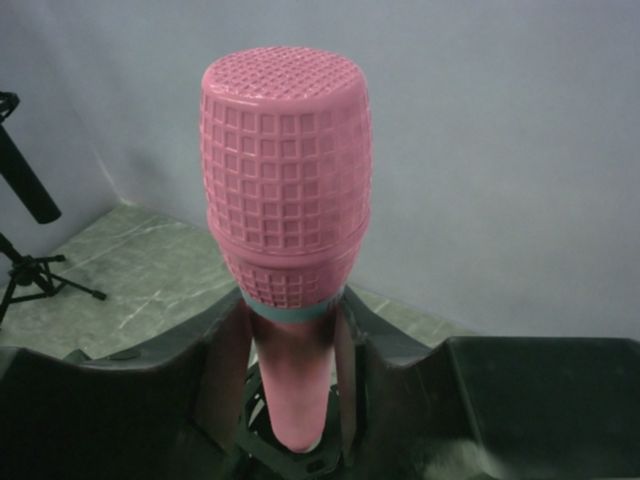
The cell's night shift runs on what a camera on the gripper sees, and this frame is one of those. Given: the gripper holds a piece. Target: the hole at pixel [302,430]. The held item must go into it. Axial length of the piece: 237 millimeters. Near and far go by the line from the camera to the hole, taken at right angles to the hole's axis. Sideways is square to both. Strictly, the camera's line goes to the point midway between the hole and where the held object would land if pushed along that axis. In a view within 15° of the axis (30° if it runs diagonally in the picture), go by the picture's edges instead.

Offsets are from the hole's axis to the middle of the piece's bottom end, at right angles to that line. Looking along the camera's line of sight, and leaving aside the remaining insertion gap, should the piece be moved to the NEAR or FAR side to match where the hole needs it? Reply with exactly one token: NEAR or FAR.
FAR
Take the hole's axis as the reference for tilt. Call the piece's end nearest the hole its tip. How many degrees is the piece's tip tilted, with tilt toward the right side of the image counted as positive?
-7.3°
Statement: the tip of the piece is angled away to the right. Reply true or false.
false
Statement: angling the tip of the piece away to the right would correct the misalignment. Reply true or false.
true
